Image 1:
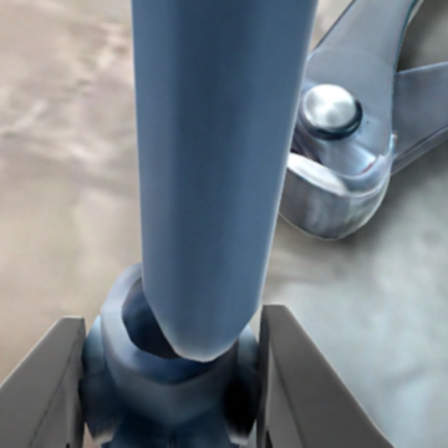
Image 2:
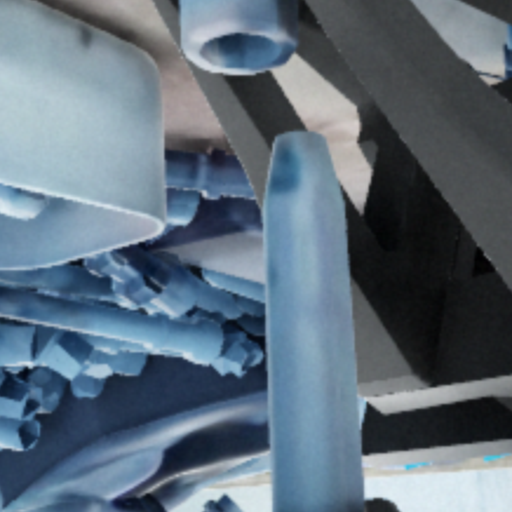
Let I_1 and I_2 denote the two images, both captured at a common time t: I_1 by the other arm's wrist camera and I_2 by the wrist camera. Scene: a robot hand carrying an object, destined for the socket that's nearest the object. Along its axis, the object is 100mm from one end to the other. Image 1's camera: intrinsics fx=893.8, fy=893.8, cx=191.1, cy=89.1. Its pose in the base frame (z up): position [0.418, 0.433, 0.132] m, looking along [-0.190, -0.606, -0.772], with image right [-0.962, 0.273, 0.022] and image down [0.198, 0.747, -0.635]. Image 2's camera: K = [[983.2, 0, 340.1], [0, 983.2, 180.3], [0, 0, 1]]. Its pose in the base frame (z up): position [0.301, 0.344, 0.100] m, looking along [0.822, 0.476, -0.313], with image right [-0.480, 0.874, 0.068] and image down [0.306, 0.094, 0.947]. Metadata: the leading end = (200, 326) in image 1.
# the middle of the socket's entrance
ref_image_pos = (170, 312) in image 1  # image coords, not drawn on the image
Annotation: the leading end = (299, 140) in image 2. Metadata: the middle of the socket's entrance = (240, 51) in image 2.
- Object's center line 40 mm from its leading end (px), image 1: (222, 23)
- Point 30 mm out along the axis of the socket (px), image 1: (172, 149)
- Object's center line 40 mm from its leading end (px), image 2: (316, 462)
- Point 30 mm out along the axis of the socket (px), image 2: (249, 277)
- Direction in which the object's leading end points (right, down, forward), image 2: [-0.06, -0.94, 0.32]
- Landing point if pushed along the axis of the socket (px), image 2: (294, 57)
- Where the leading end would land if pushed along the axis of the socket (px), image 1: (197, 375)

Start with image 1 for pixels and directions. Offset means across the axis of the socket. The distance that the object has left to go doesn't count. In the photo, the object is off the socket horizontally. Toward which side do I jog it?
The left side

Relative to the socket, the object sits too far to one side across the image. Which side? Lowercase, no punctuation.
right

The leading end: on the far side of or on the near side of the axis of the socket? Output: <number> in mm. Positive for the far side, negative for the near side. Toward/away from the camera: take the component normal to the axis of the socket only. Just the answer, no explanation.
-6.9

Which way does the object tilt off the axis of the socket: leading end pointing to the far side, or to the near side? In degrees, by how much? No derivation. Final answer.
Near side, 1°

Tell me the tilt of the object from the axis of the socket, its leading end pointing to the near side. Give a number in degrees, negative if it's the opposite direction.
1

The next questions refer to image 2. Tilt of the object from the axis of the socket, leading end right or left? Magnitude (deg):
0°

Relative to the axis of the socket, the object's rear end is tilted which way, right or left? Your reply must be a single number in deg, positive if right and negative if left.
0
